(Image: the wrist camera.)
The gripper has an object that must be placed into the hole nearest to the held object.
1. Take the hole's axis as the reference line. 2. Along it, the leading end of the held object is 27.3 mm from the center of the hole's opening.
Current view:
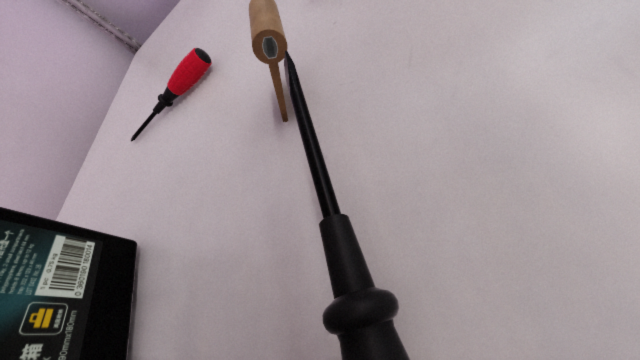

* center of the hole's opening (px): (270, 47)
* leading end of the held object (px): (285, 56)
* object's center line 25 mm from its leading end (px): (298, 102)
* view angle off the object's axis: 33.8°
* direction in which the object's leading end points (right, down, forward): [-0.24, -0.83, 0.50]
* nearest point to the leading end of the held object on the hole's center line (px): (276, 80)
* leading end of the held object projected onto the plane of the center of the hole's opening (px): (277, 25)
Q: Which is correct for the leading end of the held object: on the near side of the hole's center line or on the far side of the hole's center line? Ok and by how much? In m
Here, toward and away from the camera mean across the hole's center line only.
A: near side, 0.0087 m
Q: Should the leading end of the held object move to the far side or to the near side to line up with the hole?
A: far side
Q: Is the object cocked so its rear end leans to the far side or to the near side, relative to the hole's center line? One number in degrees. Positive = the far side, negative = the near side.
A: 6.3
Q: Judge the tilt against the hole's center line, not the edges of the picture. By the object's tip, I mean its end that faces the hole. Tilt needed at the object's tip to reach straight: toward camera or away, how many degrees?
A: Away, 6.3°
